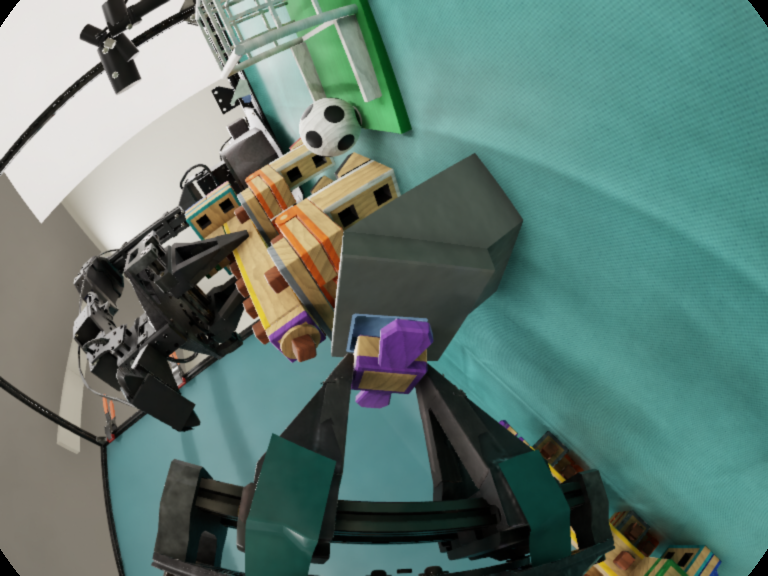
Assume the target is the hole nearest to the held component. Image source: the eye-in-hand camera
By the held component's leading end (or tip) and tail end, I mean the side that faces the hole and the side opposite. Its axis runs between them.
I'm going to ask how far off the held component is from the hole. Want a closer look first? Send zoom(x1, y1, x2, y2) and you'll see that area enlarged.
zoom(340, 280, 480, 420)
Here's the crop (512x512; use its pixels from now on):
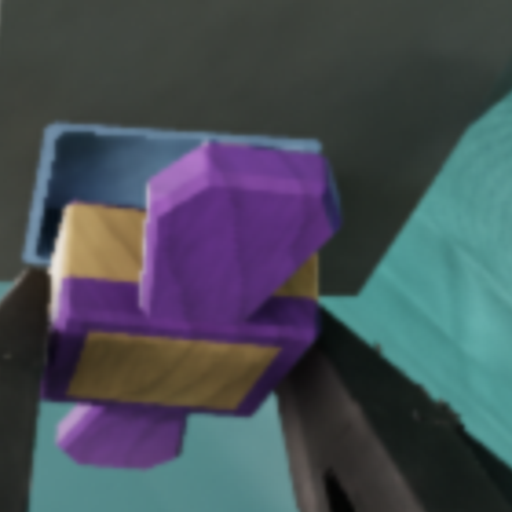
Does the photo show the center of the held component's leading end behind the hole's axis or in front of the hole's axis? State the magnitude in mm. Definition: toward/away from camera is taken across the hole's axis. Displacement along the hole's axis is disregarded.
in front, 6 mm
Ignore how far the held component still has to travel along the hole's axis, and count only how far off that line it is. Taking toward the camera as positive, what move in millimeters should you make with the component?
-6 mm
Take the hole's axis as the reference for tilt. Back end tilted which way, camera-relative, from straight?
Away from the camera.
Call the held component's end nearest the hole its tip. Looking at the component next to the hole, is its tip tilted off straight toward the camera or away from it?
Its tip is tilted off toward the camera.
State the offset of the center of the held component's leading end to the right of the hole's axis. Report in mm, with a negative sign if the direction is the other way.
0
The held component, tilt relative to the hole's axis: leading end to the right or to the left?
right
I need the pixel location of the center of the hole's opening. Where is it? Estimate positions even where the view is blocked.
(162, 207)
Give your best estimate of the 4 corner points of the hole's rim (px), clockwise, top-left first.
(58, 130), (308, 147), (248, 269), (34, 258)
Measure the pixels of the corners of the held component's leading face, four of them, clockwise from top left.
(67, 194), (317, 221), (253, 319), (40, 299)
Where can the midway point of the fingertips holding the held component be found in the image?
(173, 280)
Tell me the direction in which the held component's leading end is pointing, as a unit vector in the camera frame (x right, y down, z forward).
[0.02, -0.79, 0.61]
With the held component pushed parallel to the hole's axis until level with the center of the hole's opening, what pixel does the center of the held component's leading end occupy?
(164, 183)
